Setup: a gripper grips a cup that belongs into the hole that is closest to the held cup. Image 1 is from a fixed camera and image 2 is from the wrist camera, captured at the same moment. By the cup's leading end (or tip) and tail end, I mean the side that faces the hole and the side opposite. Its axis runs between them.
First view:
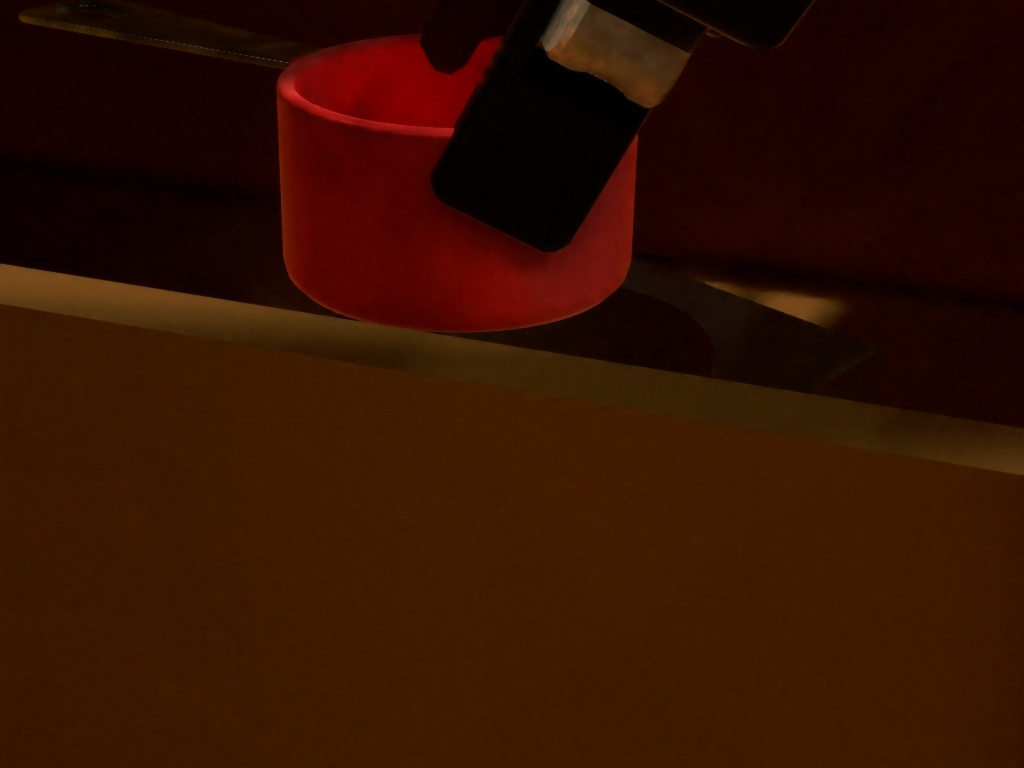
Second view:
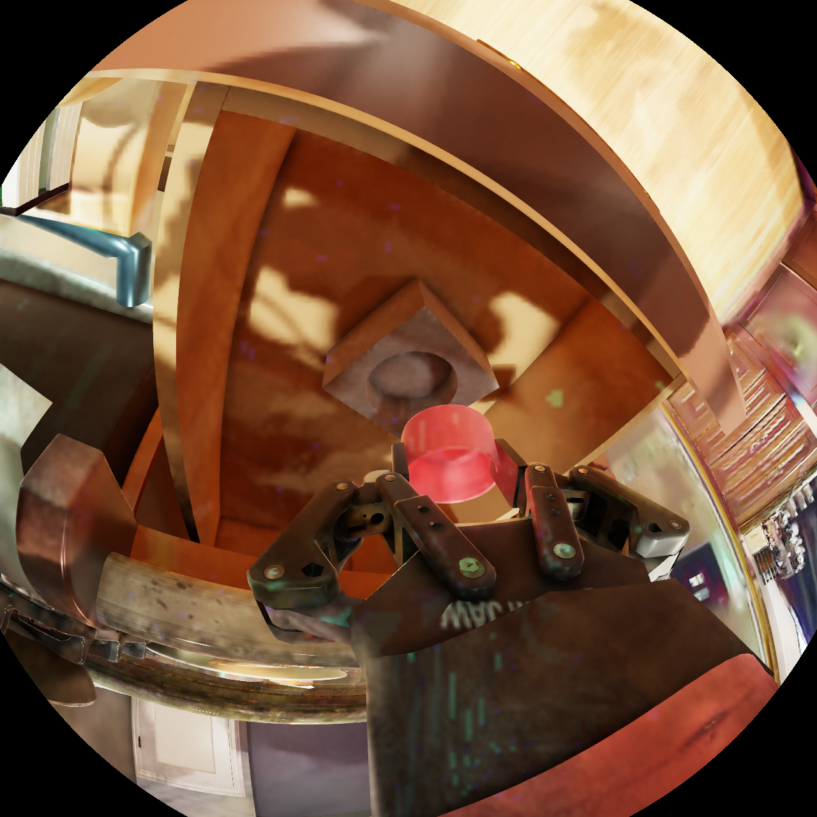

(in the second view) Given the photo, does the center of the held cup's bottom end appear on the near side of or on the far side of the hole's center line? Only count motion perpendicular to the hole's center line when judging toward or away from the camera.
far side

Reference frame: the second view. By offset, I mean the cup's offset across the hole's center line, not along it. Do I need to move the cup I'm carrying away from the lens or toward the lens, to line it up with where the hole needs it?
I need to move it toward the lens.

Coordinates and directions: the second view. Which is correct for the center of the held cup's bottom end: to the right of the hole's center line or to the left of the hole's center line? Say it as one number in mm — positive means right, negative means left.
15.4

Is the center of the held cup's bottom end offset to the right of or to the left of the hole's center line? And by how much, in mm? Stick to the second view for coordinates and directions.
right, 15.4 mm

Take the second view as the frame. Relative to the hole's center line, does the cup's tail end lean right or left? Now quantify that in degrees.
left, 5 degrees

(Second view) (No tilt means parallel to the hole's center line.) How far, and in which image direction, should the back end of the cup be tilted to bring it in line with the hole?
5° to the right

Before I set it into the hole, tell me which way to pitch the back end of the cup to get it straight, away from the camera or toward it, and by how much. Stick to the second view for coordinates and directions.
Away from the camera by 4°
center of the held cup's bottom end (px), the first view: (457, 276)
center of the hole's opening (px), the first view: (545, 356)
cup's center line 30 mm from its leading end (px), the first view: (458, 85)
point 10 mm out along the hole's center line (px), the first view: (543, 301)
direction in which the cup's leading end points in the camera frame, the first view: [-0.01, 0.92, 0.39]
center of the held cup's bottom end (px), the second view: (446, 434)
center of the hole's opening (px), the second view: (412, 388)
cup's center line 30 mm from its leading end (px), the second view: (450, 477)
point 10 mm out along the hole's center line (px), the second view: (413, 400)
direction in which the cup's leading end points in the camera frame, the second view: [0.01, -0.69, 0.72]
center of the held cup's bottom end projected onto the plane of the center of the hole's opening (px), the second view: (440, 404)
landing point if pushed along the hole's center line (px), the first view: (464, 416)

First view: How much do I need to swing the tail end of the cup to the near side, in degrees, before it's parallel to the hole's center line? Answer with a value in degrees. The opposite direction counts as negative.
6
